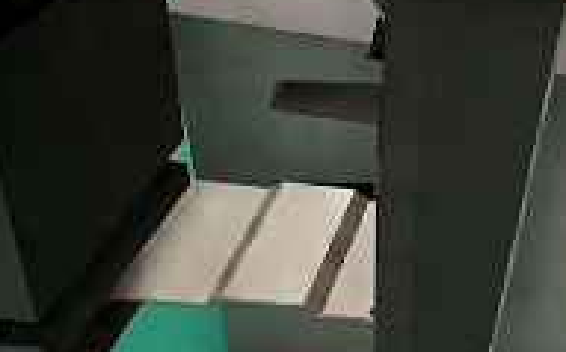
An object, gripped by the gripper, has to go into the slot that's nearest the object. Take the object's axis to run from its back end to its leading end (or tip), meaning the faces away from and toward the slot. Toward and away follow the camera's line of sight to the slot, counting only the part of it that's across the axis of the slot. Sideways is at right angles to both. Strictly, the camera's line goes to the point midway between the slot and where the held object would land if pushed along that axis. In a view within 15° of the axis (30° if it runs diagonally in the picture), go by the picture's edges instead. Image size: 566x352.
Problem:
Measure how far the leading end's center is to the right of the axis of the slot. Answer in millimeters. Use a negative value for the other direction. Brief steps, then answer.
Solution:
Leading end at (309, 199), slot at (392, 107)
Gap along the axis ≈ 12.0 mm
Pushed straight in, it lands at (361, 97)
Its miss has a component of 32.6 px to the left
Scale that way ≈ 13.27 px/mm
Offset = 32.6 / 13.27 = 2.5 mm
So: -2.5
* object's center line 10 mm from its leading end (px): (253, 311)
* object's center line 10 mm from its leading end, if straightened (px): (253, 310)
